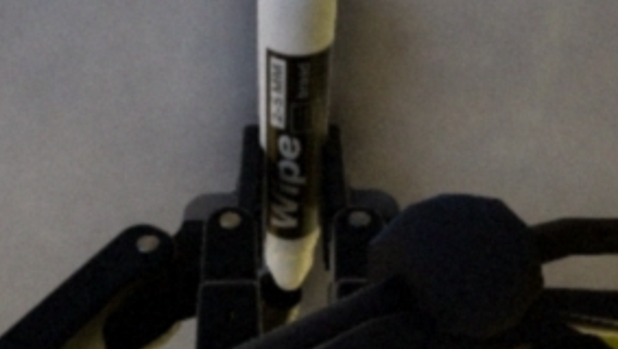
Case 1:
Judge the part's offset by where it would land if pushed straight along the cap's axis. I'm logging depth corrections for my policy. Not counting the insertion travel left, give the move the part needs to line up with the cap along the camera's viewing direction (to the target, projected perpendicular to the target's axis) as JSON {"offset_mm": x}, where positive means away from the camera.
{"offset_mm": -3}

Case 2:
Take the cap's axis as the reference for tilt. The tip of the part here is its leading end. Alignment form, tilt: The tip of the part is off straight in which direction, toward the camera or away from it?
The tip is off straight by 10° away from the camera.

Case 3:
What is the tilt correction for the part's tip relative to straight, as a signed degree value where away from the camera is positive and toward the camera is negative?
-10°

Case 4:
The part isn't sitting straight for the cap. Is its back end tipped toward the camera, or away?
Toward

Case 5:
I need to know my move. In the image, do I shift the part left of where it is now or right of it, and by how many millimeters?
Left of it, 1 mm

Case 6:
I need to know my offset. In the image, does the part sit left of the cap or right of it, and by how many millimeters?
Right of it, 1 mm

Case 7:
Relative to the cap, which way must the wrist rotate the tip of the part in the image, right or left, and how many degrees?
Left, 13 degrees
